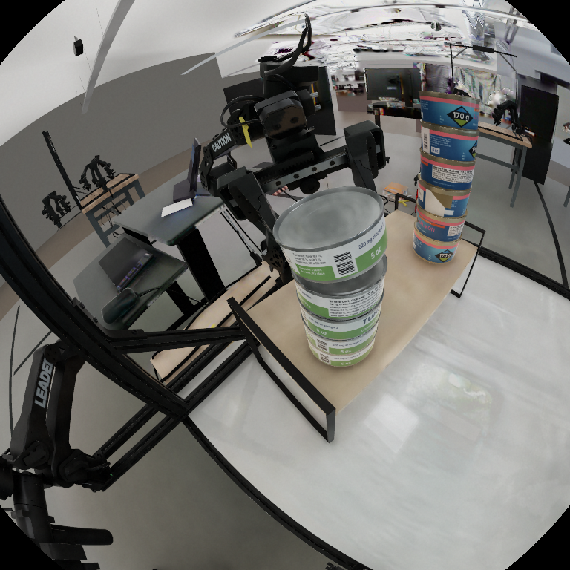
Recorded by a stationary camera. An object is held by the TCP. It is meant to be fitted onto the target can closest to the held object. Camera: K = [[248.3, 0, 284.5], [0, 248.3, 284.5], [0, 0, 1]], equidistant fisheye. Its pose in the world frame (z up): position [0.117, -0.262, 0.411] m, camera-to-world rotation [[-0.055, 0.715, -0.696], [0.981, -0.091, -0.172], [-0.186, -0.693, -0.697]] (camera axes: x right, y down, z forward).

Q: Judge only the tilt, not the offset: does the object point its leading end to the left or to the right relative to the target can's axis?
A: Right
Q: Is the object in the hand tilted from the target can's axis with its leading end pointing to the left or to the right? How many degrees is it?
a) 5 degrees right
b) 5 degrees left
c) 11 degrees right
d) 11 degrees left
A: c
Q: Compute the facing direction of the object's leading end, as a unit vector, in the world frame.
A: [0.03, 0.19, -0.98]
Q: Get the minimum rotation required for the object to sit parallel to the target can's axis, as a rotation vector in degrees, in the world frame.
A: [-11, 2, 0]
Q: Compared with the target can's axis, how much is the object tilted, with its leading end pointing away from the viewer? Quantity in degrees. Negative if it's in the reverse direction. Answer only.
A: -1
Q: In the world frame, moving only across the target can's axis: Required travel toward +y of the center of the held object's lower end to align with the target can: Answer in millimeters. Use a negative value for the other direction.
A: 0.5
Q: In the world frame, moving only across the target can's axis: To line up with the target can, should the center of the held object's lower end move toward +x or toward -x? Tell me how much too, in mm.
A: -x, 4.4 mm
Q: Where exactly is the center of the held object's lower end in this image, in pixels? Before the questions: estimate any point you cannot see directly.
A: (337, 248)
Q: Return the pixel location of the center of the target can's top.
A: (338, 259)
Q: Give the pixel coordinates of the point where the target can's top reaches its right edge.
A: (387, 257)
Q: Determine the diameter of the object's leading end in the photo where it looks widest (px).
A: 98 px
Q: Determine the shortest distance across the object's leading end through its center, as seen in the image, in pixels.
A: 59 px
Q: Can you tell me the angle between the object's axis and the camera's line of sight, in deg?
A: 54 degrees
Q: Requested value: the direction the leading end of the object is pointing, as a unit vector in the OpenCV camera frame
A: [0.37, 0.68, 0.63]
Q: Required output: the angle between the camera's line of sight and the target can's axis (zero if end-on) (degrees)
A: 50 degrees
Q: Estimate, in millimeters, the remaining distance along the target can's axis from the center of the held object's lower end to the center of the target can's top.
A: 15.8 mm
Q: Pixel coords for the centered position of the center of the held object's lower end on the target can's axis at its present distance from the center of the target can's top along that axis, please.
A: (337, 245)
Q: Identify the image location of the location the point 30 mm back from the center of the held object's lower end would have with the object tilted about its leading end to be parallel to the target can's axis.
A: (335, 216)
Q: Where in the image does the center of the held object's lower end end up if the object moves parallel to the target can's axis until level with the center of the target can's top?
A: (338, 263)
